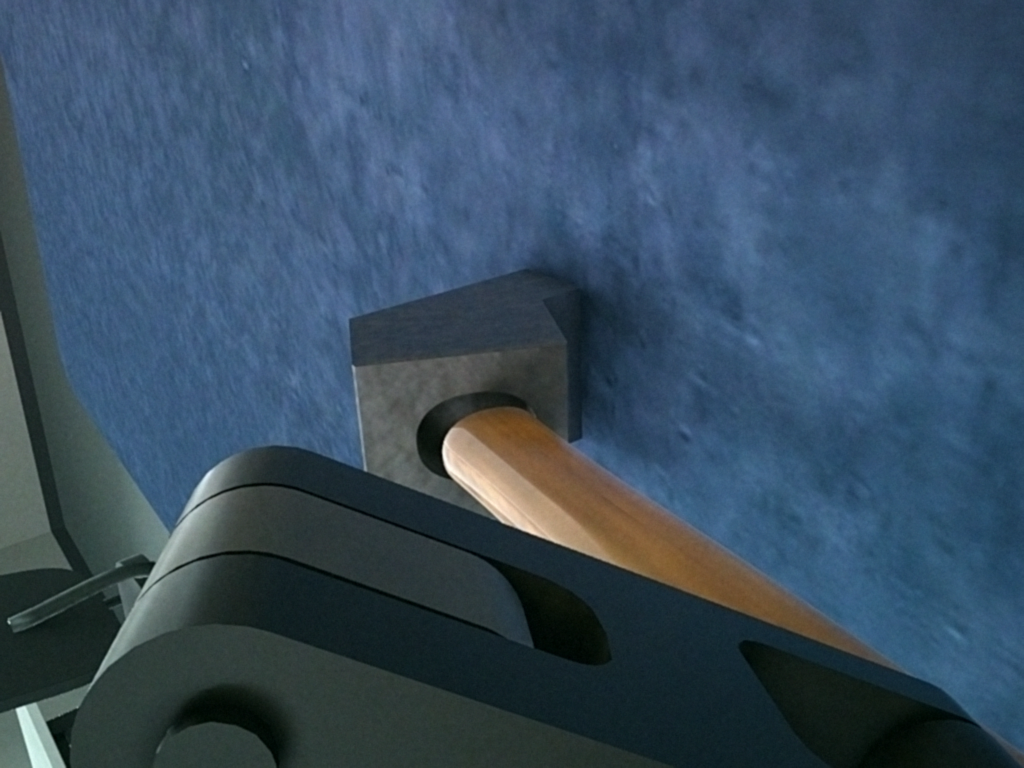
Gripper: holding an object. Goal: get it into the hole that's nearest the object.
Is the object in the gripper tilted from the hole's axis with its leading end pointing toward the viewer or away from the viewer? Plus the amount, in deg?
away, 7.2°
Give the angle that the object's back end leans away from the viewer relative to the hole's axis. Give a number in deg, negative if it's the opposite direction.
-7.2
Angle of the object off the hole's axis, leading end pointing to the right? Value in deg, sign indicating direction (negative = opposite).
-12.8
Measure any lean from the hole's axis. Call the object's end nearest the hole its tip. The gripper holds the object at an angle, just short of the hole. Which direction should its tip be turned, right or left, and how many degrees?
Right, 12.8 degrees
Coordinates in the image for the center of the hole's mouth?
(477, 436)
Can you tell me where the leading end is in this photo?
(490, 444)
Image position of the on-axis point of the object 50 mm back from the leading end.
(567, 508)
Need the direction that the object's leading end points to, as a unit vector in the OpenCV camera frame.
[-0.34, -0.22, 0.91]
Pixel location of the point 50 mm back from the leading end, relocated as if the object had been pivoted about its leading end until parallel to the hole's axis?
(526, 551)
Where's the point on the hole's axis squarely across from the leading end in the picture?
(480, 445)
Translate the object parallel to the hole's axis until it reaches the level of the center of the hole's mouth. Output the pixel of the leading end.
(487, 435)
